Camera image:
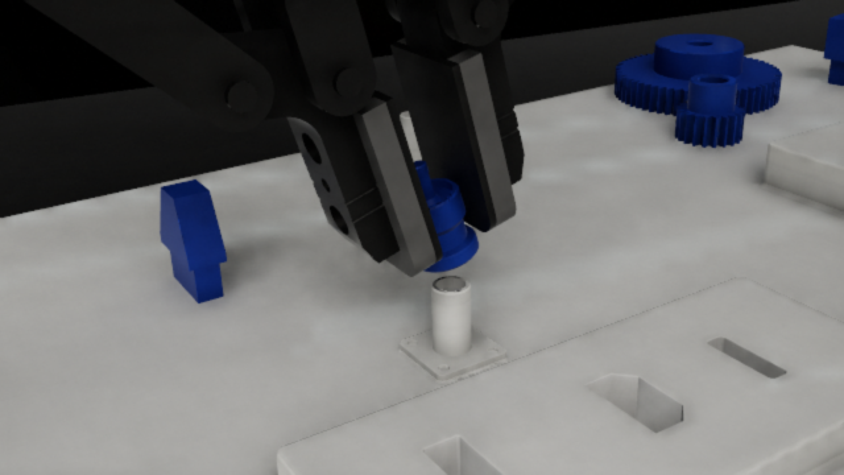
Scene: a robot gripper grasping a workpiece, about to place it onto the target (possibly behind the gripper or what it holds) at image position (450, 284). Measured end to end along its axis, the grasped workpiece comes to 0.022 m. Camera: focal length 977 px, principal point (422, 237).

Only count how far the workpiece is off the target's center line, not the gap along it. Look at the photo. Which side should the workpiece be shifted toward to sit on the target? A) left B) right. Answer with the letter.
B
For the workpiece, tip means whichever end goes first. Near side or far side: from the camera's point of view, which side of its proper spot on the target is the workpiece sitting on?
Far side
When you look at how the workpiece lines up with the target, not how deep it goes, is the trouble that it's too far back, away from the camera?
Yes
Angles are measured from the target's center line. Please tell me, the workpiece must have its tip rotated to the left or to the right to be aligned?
To the left.
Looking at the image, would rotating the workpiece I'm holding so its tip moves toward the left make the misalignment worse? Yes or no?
No
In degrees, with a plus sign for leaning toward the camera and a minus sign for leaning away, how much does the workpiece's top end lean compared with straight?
+6°
